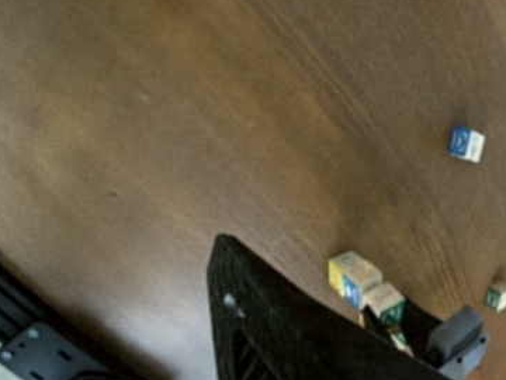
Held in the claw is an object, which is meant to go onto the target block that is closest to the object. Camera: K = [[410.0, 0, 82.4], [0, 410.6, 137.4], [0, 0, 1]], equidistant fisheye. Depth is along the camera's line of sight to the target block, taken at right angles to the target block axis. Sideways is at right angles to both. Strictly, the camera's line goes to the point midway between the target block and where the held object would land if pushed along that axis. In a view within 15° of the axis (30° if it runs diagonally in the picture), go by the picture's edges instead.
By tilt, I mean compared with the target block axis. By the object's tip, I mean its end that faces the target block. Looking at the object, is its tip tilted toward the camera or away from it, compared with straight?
toward
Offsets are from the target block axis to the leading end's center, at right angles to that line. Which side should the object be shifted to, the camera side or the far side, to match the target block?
The camera side, 5.0 mm.
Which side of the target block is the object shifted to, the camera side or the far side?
The far side, 5.0 mm.
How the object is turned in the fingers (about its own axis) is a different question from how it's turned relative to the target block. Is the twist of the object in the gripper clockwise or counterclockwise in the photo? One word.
clockwise
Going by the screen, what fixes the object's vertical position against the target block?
Bring it higher
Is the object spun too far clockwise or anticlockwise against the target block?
clockwise
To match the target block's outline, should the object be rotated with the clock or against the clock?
against
